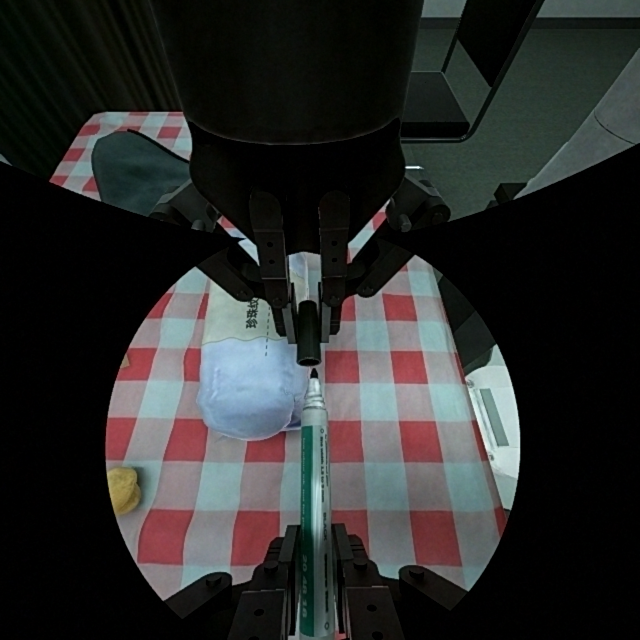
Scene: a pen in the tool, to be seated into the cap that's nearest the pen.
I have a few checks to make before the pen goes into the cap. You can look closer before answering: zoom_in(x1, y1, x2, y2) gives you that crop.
zoom_in(270, 340, 370, 440)
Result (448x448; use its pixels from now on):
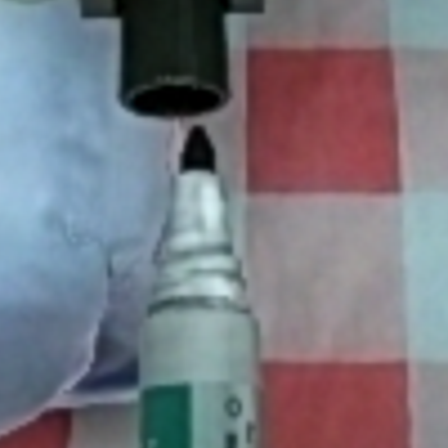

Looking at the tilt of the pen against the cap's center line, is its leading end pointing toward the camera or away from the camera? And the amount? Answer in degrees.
0°

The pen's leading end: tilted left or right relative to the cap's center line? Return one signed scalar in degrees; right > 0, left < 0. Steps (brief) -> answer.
Leading end at (197, 126)
30 mm back along its center line: (200, 347)
If it were straight, that would be at (205, 347)
The difference has a component of 5.0 px left
At about 7.65 px/mm, that's 5.0 / 7.65 = 0.7 mm
Its tail end leans asin(0.7 / 30) = 1° that way, so its leading end points right
=> 1

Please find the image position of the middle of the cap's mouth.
(175, 101)

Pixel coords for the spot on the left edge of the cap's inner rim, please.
(130, 102)

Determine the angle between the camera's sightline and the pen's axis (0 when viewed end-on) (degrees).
71°

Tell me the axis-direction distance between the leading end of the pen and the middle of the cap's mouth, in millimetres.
3.9 mm

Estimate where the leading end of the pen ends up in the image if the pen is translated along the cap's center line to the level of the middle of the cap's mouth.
(196, 100)
